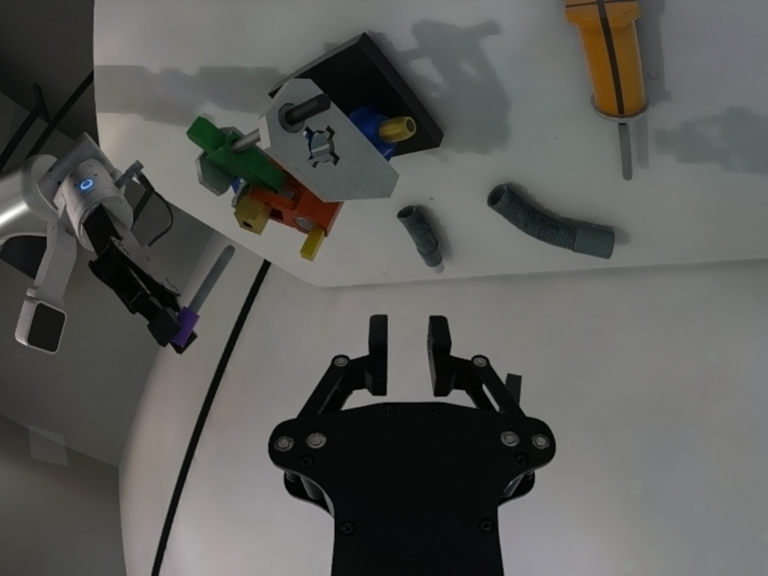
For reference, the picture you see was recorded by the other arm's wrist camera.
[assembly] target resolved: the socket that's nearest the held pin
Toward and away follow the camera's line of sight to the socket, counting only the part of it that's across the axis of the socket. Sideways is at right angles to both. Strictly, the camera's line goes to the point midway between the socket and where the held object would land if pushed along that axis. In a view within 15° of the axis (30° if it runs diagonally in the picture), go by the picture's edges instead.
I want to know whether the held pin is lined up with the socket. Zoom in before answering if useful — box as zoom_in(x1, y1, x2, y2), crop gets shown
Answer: zoom_in(190, 180, 300, 290)
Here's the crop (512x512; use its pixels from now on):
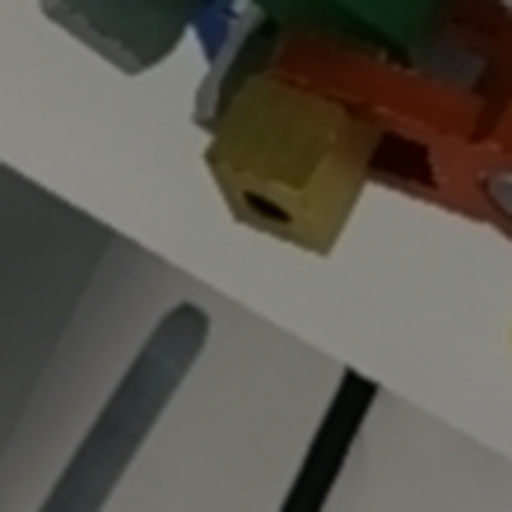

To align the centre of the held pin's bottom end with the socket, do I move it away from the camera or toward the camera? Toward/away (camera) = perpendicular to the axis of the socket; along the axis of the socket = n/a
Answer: Away
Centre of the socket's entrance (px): [265, 208]
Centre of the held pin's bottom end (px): [197, 309]
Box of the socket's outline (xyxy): [241, 193, 290, 223]
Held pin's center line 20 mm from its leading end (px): [124, 421]
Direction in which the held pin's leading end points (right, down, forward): [0.44, -0.84, 0.31]

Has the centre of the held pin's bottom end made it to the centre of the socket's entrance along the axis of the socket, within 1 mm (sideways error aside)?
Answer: No
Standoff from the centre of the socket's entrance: 21.6 mm
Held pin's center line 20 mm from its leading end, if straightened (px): [138, 428]
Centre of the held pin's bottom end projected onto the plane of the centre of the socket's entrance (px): [261, 186]
